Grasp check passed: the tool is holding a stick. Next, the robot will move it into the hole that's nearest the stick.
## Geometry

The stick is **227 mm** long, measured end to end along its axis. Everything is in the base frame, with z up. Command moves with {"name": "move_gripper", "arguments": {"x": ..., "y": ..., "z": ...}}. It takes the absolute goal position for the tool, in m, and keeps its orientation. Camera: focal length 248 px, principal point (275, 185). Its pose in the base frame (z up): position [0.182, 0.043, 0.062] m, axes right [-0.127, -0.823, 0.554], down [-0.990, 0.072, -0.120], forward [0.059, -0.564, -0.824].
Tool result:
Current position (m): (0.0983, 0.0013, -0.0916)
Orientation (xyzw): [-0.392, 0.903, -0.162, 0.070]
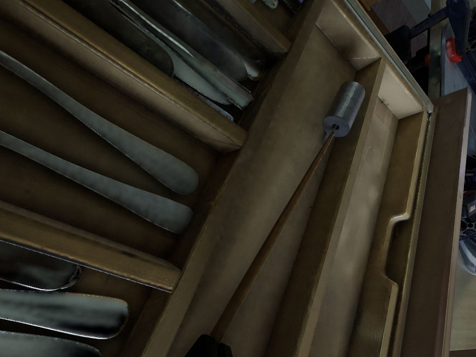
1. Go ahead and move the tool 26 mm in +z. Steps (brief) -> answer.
Now at (0.0983, 0.0013, -0.0916)
Move by (0.0000, 0.0000, 0.0260)
x: 0.0983 + 0.0000 = 0.0983
y: 0.0013 + 0.0000 = 0.0013
z: -0.0916 + 0.0260 = -0.0656
Answer: {"name": "move_gripper", "arguments": {"x": 0.0983, "y": 0.0013, "z": -0.0656}}
